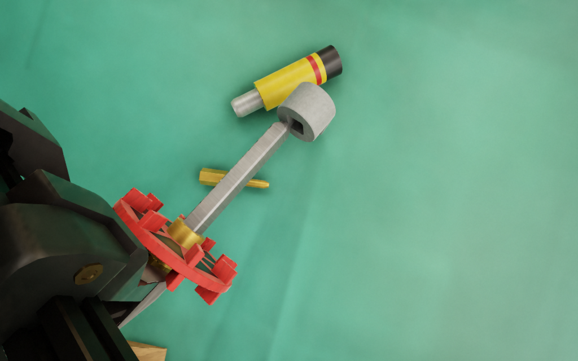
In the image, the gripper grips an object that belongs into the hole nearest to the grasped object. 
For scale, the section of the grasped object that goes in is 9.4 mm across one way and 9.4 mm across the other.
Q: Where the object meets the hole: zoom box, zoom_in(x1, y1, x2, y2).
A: zoom_in(240, 100, 340, 200)
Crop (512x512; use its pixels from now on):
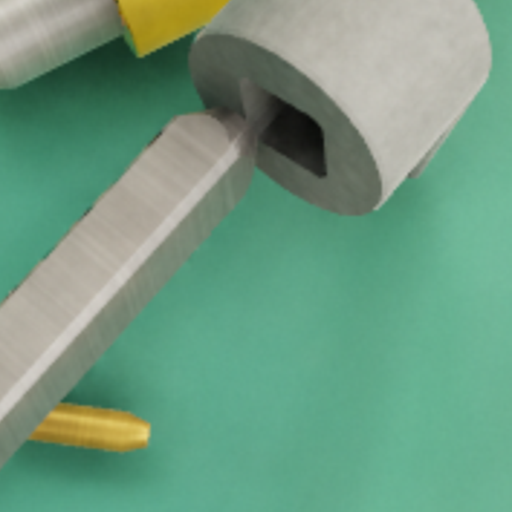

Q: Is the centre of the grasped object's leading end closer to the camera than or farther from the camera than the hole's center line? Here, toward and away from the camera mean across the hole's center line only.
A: Farther
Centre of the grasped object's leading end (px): (237, 126)
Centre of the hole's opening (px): (283, 128)
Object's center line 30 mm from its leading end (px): (63, 316)
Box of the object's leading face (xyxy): [210, 100, 264, 152]
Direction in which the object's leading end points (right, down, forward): [0.62, -0.74, 0.24]
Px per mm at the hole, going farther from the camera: 3.8
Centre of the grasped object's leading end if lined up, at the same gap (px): (280, 131)
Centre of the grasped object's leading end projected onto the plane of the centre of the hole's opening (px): (239, 123)
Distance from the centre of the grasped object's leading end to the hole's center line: 8 mm
